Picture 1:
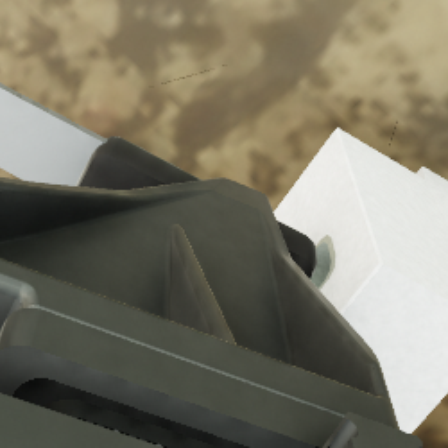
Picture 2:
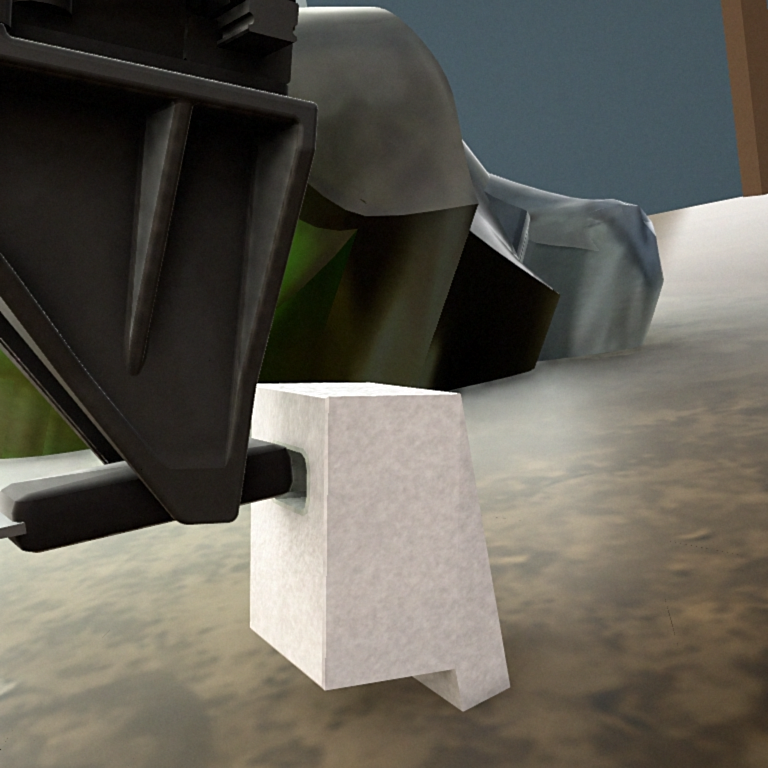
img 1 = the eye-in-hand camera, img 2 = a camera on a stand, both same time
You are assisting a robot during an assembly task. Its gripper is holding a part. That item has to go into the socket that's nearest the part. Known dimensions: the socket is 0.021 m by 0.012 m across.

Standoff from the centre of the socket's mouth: 1.8 mm

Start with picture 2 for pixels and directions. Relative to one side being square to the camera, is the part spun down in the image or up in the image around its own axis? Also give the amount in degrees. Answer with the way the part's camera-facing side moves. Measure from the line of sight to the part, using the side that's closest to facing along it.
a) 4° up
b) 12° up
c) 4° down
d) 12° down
d
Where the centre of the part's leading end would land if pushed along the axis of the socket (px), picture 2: [285, 462]
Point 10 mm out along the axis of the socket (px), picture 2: [243, 479]
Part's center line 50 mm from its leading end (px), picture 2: [39, 513]

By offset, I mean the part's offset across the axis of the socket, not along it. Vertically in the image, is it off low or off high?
High

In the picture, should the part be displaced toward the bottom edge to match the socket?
Yes

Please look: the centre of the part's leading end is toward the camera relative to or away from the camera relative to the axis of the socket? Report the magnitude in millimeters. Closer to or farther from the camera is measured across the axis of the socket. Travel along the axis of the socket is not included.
Away, 1.0 mm

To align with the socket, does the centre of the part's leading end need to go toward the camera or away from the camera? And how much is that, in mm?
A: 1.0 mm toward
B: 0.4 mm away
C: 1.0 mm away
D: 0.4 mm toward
A

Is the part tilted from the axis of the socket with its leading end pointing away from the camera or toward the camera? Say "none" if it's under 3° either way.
Away

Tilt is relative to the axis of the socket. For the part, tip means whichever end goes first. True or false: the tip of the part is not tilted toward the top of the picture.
False
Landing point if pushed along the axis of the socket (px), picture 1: [308, 288]
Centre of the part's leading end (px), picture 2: [277, 463]
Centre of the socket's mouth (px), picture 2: [287, 476]
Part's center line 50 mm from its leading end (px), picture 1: [107, 182]
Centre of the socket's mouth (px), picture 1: [303, 285]
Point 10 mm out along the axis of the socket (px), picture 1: [267, 265]

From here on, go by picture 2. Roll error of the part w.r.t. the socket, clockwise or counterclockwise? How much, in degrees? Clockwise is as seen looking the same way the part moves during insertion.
Clockwise, 1°
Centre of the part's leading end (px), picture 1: [302, 285]
